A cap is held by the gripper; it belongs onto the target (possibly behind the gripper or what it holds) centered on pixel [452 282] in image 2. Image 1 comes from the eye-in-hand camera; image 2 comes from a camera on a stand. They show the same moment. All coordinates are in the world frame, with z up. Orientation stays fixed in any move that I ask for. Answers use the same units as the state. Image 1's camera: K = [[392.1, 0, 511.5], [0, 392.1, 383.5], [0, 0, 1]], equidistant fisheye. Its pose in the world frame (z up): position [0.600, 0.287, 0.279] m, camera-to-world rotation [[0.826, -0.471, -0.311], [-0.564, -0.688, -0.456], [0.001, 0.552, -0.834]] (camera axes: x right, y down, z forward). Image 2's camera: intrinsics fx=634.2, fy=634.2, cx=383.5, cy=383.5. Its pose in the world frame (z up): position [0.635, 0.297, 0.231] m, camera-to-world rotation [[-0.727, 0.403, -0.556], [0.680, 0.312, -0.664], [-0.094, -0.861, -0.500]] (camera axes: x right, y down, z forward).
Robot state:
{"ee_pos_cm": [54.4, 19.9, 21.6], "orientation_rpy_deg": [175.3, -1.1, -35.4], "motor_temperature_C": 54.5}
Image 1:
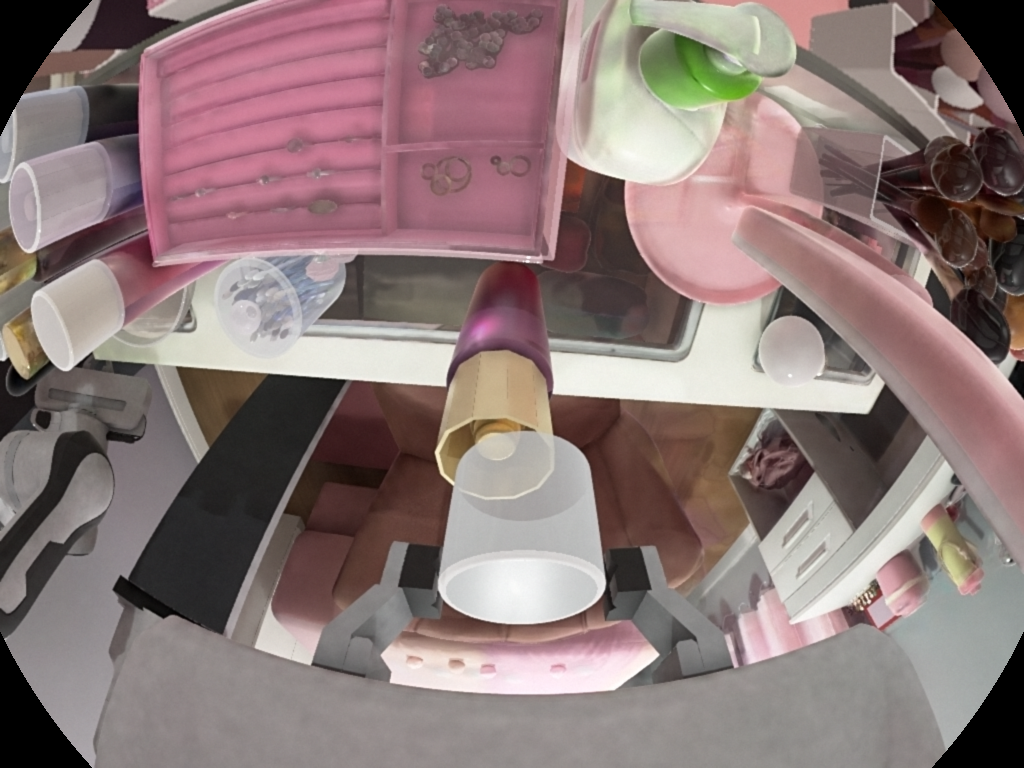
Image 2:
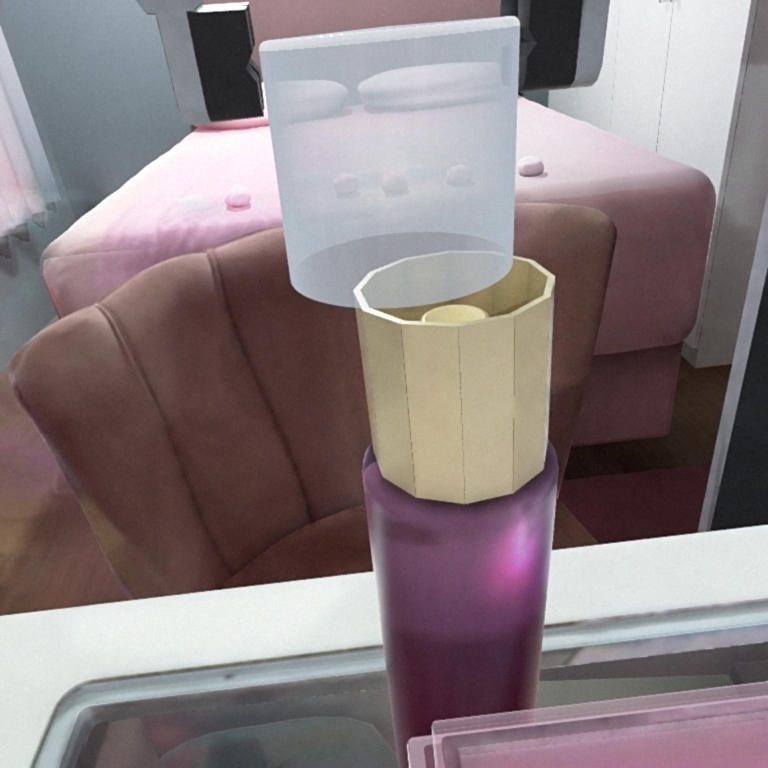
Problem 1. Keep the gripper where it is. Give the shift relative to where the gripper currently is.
[0.0, 0.0, 0.0]
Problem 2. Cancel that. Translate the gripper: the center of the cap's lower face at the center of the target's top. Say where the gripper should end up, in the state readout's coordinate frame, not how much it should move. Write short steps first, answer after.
Now at [54.4, 19.9, 21.6]
Move by [-0.4, 1.1, -0.3]
x: 54.4 - 0.4 = 54.0
y: 19.9 + 1.1 = 21.0
z: 21.6 - 0.3 = 21.3
=> [54.0, 21.0, 21.3]
